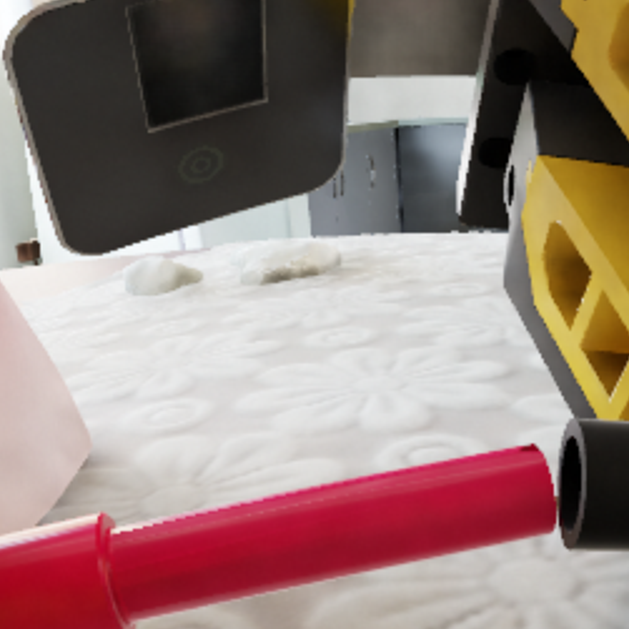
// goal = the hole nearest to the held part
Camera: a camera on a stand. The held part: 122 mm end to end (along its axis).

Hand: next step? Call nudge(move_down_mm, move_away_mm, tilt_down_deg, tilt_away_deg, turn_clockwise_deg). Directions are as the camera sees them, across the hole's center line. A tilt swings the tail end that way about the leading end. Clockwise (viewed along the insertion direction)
nudge(-0.5, -2.1, -13, 4, 0)
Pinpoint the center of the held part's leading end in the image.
(541, 488)
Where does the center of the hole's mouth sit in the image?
(570, 483)
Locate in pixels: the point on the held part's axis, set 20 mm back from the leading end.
(299, 538)
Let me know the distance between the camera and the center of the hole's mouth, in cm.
7.2 cm
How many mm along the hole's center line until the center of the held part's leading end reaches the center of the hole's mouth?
1.9 mm
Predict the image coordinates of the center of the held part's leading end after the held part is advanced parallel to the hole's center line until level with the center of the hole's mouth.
(564, 489)
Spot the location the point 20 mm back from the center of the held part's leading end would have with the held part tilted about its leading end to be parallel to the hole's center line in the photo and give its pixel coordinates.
(295, 482)
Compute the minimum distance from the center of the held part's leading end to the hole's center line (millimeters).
2.1 mm
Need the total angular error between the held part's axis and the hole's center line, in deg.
13.2°
